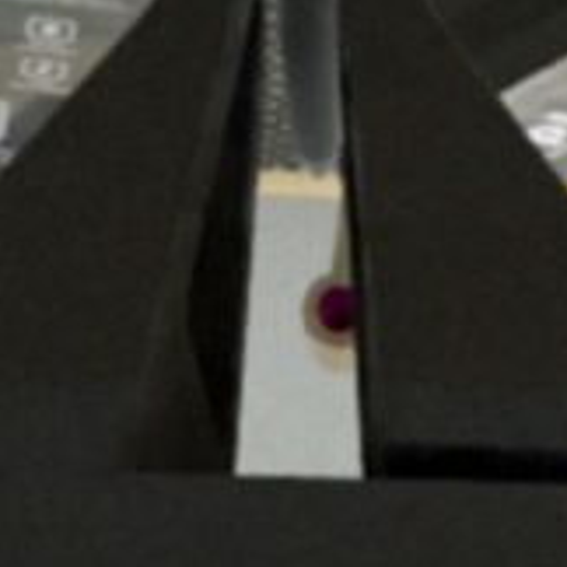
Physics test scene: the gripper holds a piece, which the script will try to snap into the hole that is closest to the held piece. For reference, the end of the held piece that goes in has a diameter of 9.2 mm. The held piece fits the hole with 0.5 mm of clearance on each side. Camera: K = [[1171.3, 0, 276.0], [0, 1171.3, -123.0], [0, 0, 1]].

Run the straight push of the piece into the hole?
Not yet. Shift the piece 2.1 mm right and 2.3 mm down in the image. Then push it straight in.
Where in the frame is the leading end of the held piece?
(318, 176)
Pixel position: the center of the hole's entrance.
(339, 308)
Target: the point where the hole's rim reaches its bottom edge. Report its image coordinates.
(340, 330)
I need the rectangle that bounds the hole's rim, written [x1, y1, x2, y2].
[319, 288, 359, 330]
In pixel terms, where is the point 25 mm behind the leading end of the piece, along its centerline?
(316, 127)
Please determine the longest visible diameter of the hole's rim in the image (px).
42
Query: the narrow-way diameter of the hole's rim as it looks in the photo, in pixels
40
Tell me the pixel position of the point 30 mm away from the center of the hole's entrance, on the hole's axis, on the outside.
(337, 275)
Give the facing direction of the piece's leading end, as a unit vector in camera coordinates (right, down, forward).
[0.05, 0.54, 0.84]
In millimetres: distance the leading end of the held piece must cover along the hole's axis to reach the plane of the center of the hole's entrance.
Can't tell exactly from nearly end-on: roughly 65 to 97 mm. A side view would settle it.
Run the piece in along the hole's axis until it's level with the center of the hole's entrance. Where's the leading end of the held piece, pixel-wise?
(330, 299)
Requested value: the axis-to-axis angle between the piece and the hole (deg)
1
